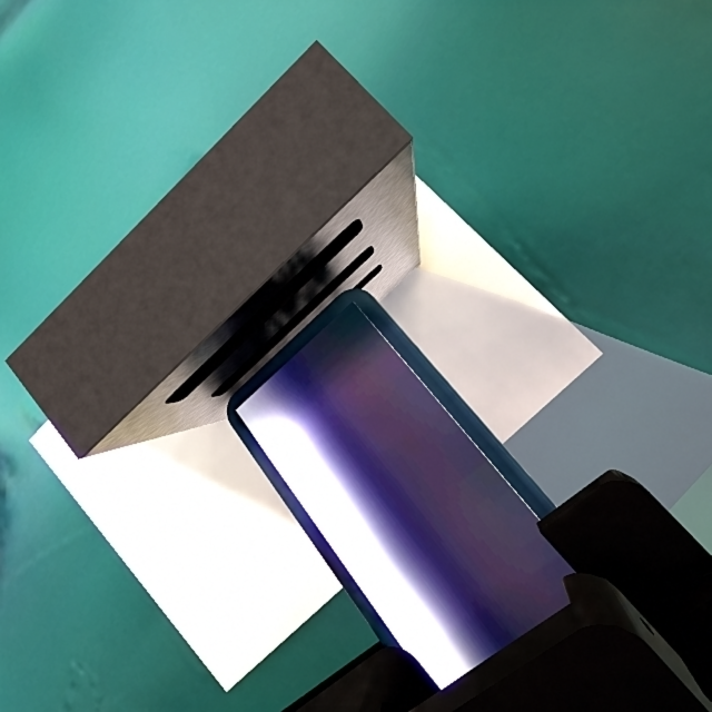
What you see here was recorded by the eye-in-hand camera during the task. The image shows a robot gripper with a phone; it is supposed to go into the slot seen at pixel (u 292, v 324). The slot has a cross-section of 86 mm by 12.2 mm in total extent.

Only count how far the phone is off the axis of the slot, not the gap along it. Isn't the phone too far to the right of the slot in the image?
No
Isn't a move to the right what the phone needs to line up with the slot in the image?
Yes
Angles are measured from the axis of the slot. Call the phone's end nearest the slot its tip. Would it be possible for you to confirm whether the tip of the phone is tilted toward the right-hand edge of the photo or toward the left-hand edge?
It is tilted toward the right-hand edge.
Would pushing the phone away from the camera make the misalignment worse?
Yes
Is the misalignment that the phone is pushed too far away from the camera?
Yes
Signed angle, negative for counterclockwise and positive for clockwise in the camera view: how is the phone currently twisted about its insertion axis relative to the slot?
-4°
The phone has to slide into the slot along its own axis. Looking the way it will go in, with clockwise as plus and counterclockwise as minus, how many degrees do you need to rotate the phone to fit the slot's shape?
+4°
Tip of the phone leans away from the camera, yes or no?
Yes
